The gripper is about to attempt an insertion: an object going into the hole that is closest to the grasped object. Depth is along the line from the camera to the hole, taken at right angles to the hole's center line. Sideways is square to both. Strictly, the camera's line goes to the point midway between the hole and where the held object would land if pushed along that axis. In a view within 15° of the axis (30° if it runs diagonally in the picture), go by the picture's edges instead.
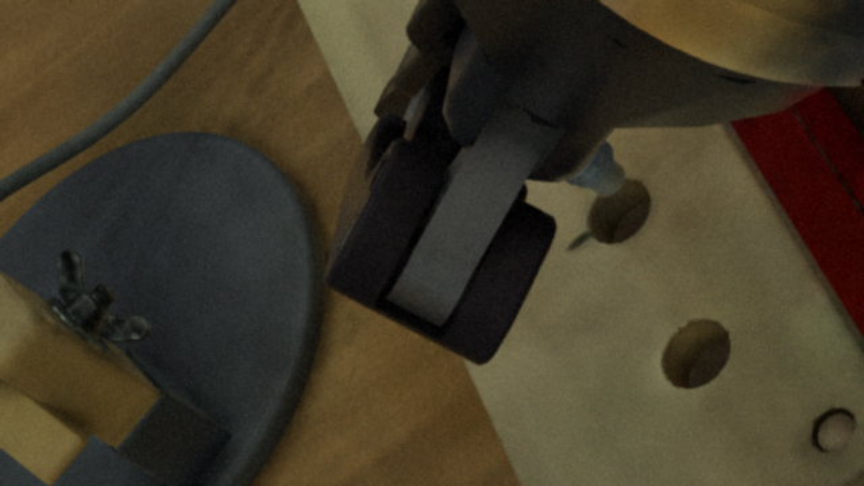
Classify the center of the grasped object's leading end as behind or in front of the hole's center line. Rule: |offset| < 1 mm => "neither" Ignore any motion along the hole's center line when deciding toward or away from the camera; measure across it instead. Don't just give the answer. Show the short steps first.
Leading end at (610, 181), hole at (618, 211)
Gap along the axis ≈ 12.8 mm
Pushed straight in, it lands at (643, 211)
Its miss has a component of 18.3 px toward the viewer
Scale that way ≈ 3.71 px/mm
Offset = 18.3 / 3.71 = 4.9 mm
So: in front
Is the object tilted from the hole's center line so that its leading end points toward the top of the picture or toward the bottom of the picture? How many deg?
up, 2°
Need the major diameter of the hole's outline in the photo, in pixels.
72 px
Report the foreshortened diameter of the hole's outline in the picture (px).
53 px
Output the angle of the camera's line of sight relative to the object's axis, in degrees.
46°
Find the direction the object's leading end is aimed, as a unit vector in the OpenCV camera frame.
[0.61, 0.44, 0.66]
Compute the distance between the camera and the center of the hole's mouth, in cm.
51.1 cm
